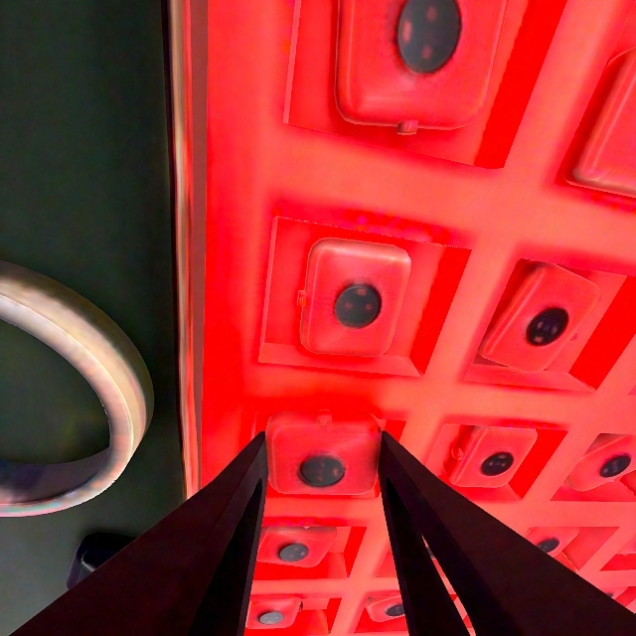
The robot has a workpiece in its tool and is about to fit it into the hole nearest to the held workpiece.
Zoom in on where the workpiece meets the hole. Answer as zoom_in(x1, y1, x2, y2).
zoom_in(210, 260, 510, 560)
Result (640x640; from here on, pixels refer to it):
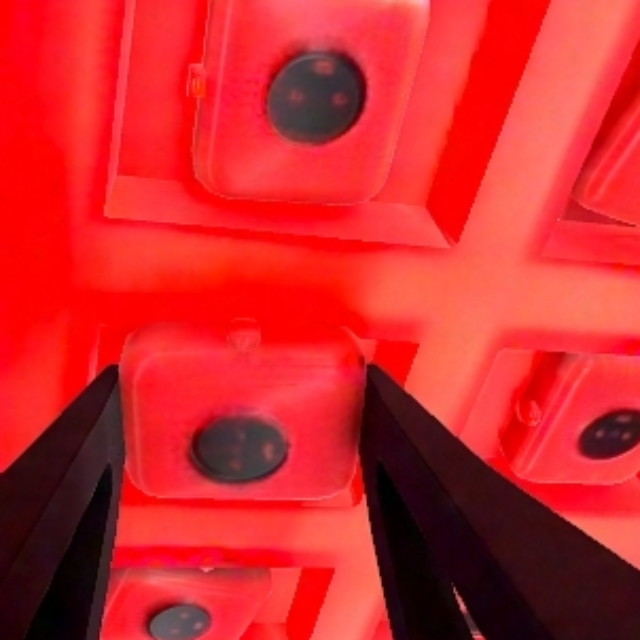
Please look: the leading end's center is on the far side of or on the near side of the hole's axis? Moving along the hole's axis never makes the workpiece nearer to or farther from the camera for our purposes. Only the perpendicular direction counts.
near side
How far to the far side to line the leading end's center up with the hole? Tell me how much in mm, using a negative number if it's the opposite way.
14.1
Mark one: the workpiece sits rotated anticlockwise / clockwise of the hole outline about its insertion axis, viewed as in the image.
anticlockwise
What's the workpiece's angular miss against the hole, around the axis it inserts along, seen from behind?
9 degrees counterclockwise
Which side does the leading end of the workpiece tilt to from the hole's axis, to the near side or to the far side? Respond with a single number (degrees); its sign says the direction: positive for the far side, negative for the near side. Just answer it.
3
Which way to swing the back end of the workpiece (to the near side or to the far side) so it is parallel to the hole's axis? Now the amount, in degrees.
3° to the far side
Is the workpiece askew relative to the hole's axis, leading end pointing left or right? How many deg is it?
5° right
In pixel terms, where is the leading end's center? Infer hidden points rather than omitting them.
(241, 394)
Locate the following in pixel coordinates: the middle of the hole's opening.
(241, 425)
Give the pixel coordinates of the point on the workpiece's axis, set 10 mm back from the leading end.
(242, 442)
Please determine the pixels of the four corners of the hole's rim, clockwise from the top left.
(92, 320), (421, 341), (358, 507), (74, 503)
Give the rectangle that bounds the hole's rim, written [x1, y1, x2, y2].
[74, 320, 421, 507]
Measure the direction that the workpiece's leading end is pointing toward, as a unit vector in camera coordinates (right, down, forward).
[0.00, -0.37, 0.93]
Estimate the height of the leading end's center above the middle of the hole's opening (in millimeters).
5.0
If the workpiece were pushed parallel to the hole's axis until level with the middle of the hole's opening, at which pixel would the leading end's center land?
(238, 372)
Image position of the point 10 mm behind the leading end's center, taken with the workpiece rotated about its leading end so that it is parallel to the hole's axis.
(248, 444)
